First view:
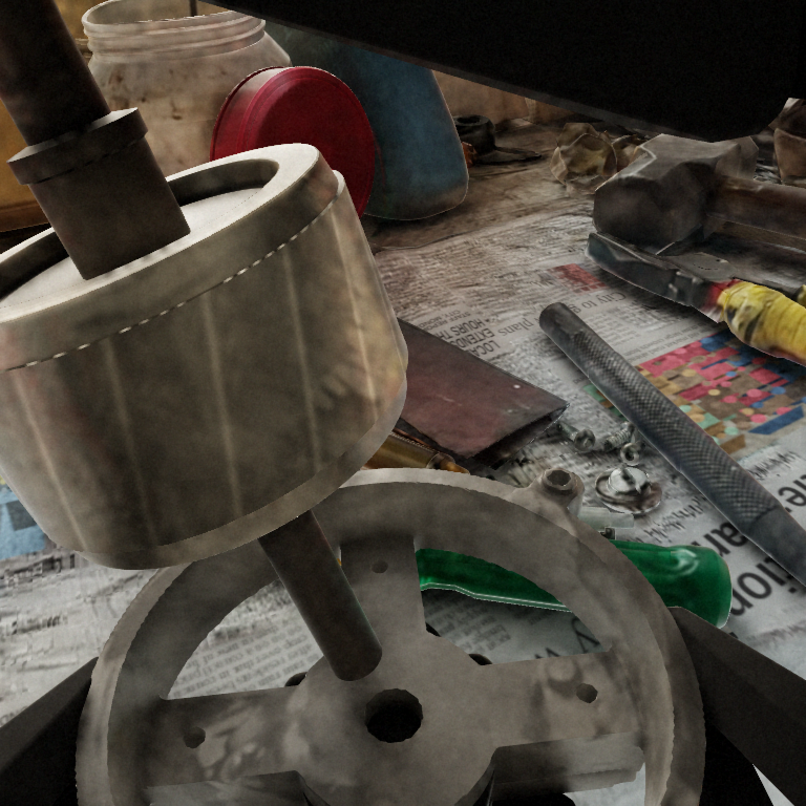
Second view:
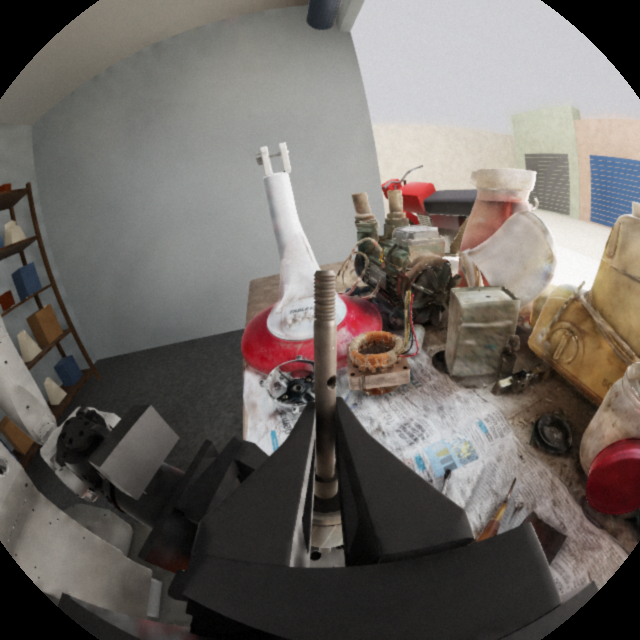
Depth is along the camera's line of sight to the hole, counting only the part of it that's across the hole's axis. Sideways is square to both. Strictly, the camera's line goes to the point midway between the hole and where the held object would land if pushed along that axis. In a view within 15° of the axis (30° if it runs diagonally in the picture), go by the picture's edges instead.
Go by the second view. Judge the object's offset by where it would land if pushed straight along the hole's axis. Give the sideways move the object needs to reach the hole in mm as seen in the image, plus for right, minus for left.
-8 mm

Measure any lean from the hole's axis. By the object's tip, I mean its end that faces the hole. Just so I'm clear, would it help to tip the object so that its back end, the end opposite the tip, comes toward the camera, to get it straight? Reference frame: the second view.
Yes

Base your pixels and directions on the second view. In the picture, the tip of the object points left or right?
left
